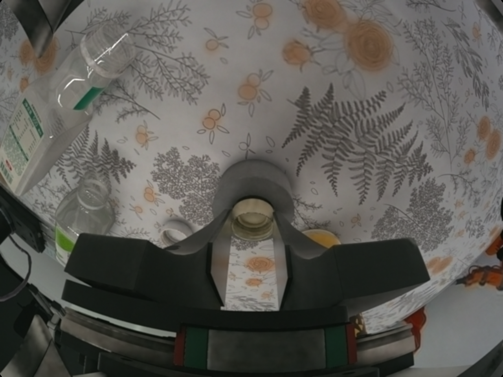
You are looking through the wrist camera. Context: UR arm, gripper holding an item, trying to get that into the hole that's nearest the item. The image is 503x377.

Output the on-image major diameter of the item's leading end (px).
42 px

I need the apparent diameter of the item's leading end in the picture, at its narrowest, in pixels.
28 px

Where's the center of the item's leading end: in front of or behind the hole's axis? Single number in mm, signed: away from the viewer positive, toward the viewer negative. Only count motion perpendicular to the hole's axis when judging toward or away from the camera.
-3.0

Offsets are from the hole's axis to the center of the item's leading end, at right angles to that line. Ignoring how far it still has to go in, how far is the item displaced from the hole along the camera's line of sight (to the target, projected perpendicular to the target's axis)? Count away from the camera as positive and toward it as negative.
-3.0 mm

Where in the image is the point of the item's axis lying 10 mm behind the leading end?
(252, 224)

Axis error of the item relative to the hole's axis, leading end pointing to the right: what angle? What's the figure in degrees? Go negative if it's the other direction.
-1

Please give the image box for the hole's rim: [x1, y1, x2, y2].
[231, 195, 274, 229]

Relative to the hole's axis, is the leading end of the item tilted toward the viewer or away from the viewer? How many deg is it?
Toward, 8°

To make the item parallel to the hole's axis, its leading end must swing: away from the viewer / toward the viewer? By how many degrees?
Away, 8°

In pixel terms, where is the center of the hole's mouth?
(253, 213)

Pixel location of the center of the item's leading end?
(253, 213)

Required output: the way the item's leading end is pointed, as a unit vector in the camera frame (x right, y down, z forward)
[0.03, -0.64, 0.76]

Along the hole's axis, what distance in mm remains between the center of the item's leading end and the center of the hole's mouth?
4.2 mm

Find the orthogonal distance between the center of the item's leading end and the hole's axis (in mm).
3.0 mm
